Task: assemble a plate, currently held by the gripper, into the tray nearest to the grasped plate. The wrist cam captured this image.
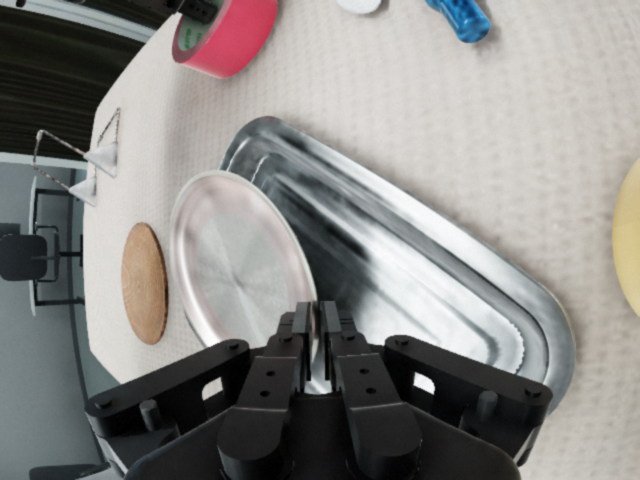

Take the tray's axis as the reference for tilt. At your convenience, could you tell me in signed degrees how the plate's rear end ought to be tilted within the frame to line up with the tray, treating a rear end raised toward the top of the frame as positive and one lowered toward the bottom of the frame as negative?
+13.9°

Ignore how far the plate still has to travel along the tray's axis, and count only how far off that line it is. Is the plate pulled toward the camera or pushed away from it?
pushed

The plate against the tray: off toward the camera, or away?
away

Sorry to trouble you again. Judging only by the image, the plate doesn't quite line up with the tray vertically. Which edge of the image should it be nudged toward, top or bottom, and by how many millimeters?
Bottom, 30.8 mm
